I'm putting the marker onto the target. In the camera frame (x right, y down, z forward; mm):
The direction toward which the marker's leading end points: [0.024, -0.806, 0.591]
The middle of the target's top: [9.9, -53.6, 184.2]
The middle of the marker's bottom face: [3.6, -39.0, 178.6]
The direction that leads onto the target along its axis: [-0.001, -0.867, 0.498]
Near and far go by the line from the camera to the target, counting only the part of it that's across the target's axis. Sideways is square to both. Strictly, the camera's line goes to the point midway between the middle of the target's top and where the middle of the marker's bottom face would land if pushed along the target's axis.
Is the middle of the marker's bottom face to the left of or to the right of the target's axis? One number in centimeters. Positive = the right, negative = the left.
-0.64

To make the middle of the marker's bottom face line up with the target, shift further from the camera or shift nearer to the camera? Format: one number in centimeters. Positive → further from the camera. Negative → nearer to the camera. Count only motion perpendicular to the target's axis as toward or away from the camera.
-0.21

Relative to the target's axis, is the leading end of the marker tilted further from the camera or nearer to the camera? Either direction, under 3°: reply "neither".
further

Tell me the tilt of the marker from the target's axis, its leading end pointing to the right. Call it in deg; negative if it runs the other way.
+1
